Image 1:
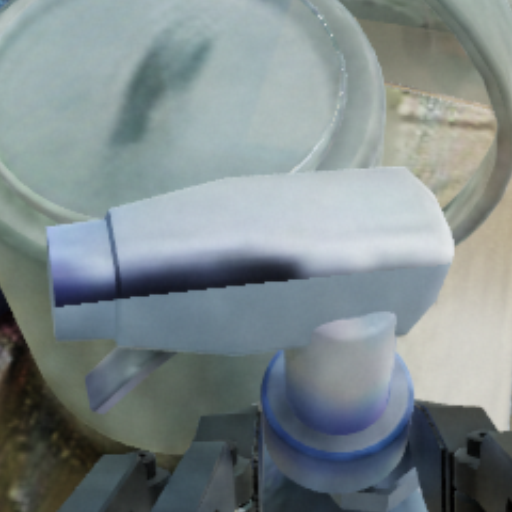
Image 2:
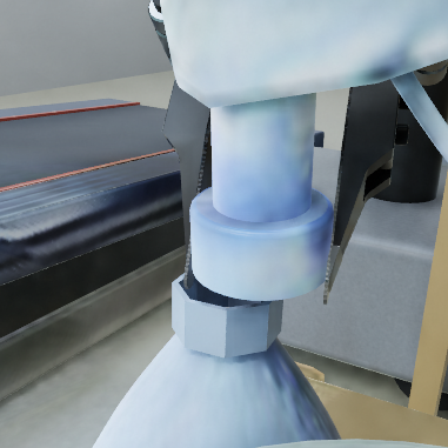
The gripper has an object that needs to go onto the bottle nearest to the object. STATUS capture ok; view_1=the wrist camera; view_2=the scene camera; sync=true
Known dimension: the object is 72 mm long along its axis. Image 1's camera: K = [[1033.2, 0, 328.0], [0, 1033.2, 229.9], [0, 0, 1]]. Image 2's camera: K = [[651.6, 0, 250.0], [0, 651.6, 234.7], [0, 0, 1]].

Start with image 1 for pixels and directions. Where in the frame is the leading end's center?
(335, 425)
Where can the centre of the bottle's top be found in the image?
(370, 439)
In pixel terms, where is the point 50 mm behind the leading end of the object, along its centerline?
(342, 292)
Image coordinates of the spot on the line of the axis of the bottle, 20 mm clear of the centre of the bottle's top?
(374, 401)
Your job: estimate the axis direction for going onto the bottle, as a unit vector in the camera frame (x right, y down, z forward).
[-0.01, 0.56, 0.83]
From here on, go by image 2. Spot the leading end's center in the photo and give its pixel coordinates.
(260, 264)
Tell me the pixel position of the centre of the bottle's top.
(228, 284)
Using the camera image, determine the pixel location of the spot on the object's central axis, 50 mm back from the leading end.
(264, 46)
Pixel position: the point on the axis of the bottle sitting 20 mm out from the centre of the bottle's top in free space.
(231, 206)
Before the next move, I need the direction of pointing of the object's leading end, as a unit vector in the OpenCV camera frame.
[-0.01, 0.90, 0.43]
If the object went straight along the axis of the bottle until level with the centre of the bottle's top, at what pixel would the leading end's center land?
(259, 290)
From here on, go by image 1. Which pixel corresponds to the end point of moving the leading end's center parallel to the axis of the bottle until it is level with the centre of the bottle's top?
(335, 437)
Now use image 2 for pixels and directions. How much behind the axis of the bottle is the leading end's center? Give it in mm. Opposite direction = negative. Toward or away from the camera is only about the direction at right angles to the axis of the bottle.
-2
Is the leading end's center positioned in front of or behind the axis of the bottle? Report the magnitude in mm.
In front, 2 mm
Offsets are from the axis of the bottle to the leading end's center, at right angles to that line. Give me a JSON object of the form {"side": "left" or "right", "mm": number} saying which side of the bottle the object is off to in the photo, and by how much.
{"side": "right", "mm": 8}
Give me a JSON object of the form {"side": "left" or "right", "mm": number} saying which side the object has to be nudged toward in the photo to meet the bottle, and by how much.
{"side": "left", "mm": 8}
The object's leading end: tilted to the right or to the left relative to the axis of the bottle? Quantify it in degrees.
Right, 2°
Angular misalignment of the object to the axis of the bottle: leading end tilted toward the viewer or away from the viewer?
Away
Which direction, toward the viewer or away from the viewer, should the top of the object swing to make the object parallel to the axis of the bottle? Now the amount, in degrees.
Away, 5°
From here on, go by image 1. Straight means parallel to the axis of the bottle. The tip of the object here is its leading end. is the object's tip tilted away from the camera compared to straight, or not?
no
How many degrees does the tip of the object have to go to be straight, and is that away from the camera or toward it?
5°, away from the camera
